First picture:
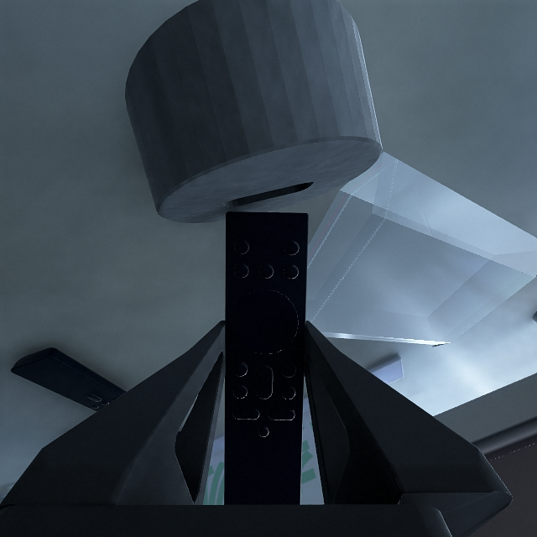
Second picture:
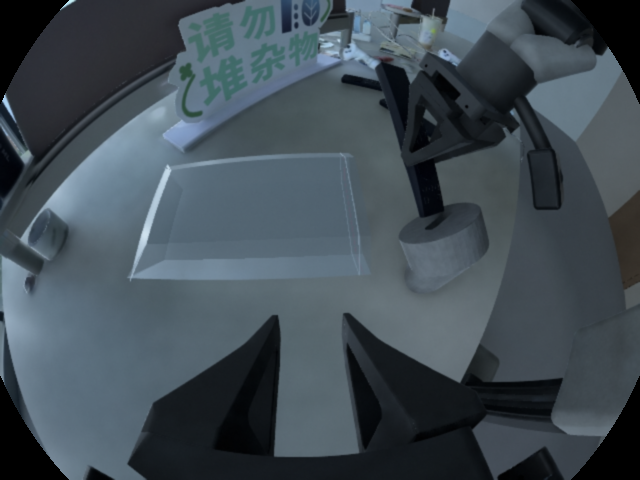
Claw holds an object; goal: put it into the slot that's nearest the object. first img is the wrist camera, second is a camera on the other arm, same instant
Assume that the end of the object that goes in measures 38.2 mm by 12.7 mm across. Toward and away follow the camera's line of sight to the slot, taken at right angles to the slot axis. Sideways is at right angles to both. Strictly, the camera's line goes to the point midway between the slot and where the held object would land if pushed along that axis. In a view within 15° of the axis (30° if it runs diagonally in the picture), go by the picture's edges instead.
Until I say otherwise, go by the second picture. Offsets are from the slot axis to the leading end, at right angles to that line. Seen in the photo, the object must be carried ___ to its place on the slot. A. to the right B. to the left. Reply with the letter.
A

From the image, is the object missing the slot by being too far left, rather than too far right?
Yes

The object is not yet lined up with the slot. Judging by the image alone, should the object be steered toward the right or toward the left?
Toward the right

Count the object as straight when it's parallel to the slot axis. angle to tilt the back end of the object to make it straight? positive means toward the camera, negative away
+12°

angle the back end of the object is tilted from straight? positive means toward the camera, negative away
-12°

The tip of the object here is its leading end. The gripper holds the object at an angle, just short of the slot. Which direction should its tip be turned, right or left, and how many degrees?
Right, 10 degrees

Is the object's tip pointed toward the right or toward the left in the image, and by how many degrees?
Toward the left, 10°

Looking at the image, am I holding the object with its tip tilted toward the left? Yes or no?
Yes

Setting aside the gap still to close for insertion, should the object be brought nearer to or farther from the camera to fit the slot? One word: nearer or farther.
nearer

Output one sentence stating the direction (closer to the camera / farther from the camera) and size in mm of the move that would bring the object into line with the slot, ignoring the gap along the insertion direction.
Move it 6.3 mm closer to the camera.
